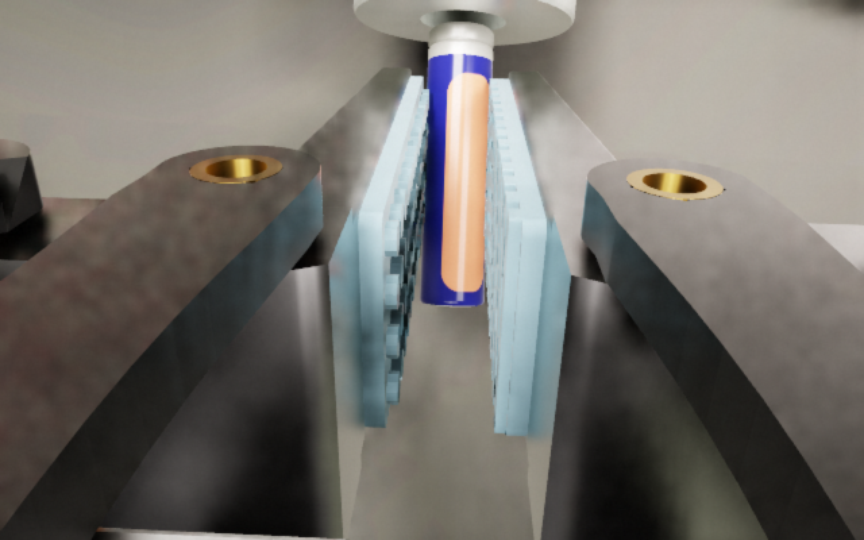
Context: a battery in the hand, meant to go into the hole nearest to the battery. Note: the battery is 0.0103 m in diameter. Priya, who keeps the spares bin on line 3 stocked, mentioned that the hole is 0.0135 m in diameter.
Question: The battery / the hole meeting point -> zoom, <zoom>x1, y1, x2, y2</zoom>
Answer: <zoom>260, 0, 590, 330</zoom>
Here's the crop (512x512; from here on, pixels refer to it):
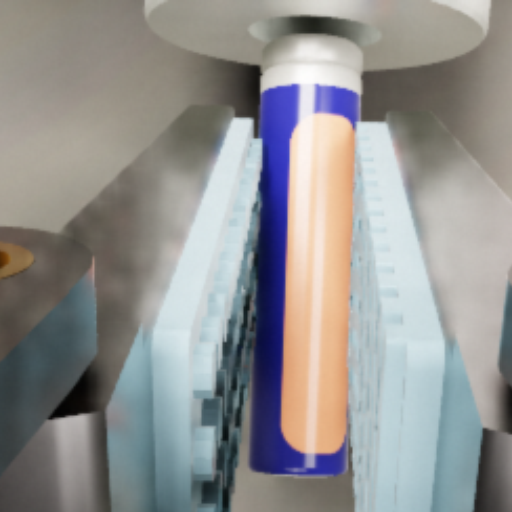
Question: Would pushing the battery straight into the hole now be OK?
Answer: Not yet. Tilt the battery's rear end 4 degrees to the far side, pivoting on its leading end. Then push it straight in.
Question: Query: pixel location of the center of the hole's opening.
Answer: [314, 33]
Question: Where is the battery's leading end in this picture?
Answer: [312, 38]
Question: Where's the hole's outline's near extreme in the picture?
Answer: [315, 15]
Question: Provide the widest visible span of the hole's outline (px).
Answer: 133 px
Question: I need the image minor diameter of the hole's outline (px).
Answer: 34 px
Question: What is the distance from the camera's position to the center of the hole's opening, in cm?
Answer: 11.8 cm
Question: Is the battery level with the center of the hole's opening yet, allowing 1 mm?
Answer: Yes
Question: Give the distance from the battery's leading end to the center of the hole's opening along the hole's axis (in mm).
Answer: 0.5 mm
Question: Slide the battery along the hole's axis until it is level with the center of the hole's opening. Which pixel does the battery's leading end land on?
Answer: [312, 33]
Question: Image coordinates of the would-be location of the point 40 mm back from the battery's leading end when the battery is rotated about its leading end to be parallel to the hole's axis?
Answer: [290, 427]
